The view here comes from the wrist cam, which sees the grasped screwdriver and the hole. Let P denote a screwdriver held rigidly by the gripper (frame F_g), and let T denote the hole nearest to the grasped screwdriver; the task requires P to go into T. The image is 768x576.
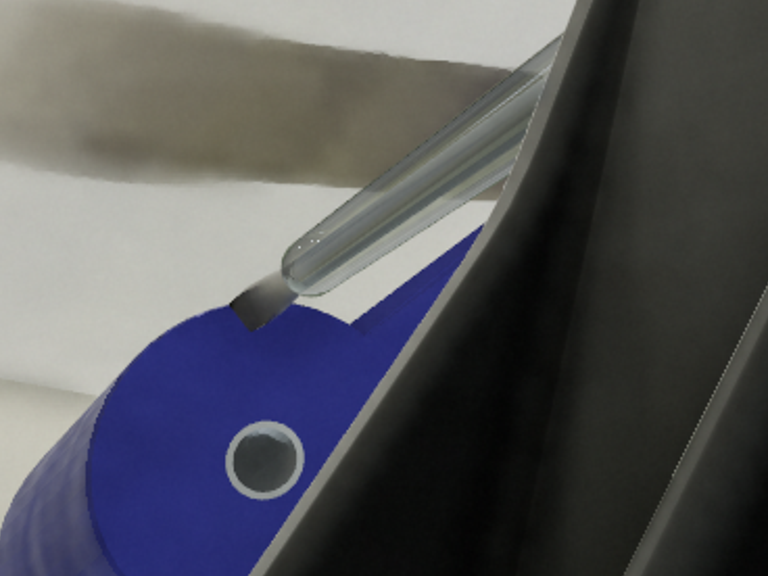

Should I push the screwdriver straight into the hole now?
Not yet. Swing the screwdriver's back end 2° left and 4° toward the top of the picture, pivoting on its leading end. Shift the screwdriver 9.1 mm right and 4.1 mm toward the bottom of the picture. Then slide it straight in.
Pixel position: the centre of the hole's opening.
(265, 459)
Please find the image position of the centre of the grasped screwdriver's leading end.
(242, 316)
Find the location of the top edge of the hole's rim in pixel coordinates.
(272, 428)
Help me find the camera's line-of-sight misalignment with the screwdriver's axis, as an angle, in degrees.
22°
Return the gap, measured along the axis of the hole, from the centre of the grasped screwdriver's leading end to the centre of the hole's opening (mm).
20.0 mm
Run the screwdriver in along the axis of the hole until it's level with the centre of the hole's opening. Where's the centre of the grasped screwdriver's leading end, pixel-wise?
(168, 390)
